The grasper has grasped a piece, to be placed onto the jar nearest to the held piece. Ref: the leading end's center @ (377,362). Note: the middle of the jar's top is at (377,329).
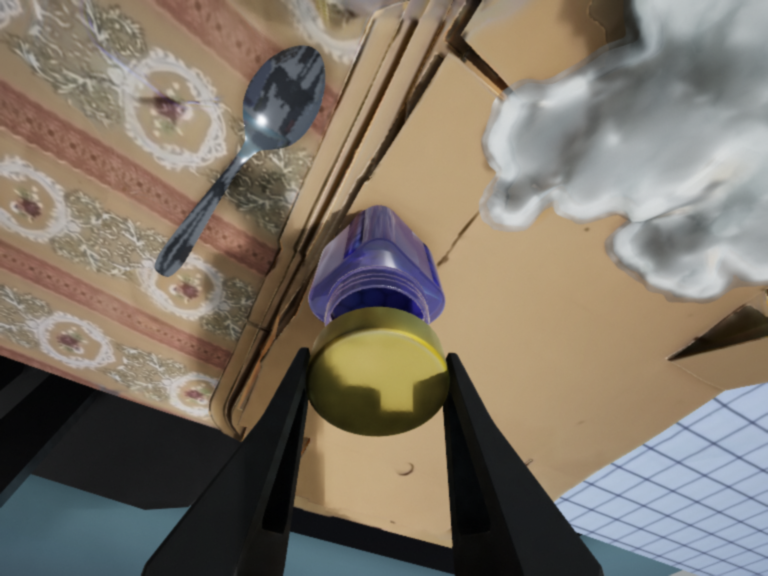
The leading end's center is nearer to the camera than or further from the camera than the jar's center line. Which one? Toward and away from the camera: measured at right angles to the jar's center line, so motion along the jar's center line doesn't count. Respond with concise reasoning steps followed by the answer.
Leading end at (377,362), jar at (377,329)
Gap along the axis ≈ 25.8 mm
Pushed straight on, it lands at (377,325)
Its miss has a component of 3.4 px nearer to the camera
Scale that way ≈ 1.59 px/mm
Offset = 3.4 / 1.59 = 2.1 mm
Answer: nearer
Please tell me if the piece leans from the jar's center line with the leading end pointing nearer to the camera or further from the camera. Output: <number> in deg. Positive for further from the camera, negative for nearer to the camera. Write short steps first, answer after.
If it were straight, the piece would be seen about 44° from end-on
It's seen about 41° from end-on
Its rear end leans 44 - 41 = 3° nearer to the camera, so its leading end points further from the camera
Answer: 3
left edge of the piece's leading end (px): (311,362)
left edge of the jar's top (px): (324,329)
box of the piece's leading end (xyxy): [311, 306, 443, 409]
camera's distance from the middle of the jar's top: 17.2 cm
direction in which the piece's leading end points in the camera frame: [-0.02, -0.48, 0.88]
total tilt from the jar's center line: 3°
